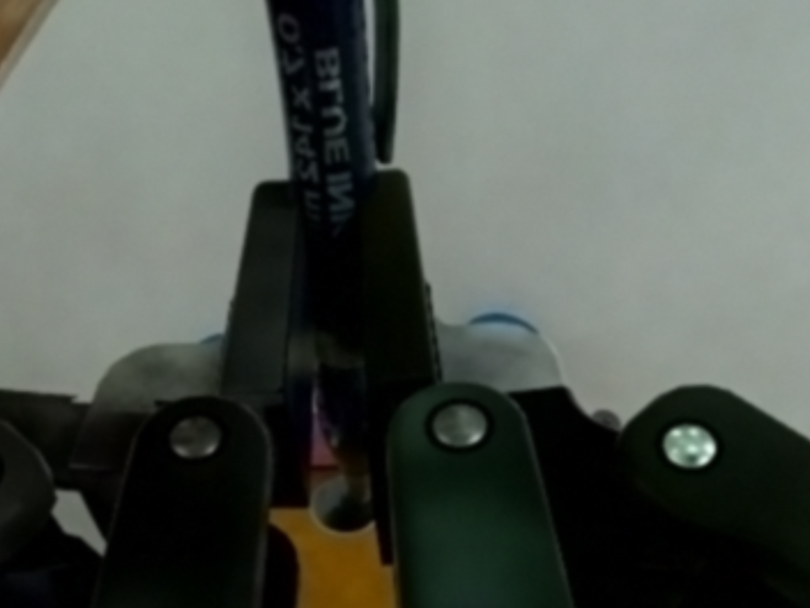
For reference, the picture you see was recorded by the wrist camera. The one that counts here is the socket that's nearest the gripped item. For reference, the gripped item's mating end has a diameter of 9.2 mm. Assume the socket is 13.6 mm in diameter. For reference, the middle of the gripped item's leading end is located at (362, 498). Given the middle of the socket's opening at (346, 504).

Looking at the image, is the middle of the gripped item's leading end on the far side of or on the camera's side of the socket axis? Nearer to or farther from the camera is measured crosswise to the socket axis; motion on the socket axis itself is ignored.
Camera's side
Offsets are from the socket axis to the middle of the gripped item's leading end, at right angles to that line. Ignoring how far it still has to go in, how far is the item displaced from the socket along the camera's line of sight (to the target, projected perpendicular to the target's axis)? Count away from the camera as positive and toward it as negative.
-1.6 mm
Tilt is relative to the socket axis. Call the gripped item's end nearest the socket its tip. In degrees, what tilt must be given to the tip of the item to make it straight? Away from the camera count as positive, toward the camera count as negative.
-4.3°
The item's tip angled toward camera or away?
away
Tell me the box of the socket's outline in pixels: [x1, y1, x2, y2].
[313, 478, 380, 532]
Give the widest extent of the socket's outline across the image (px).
67 px
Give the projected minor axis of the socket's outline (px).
53 px
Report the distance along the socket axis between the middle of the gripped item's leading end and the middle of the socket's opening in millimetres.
4.6 mm
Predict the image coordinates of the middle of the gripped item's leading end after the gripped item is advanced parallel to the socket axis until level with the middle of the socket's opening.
(363, 509)
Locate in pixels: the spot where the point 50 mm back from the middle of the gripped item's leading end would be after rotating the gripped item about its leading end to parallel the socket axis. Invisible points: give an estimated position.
(345, 326)
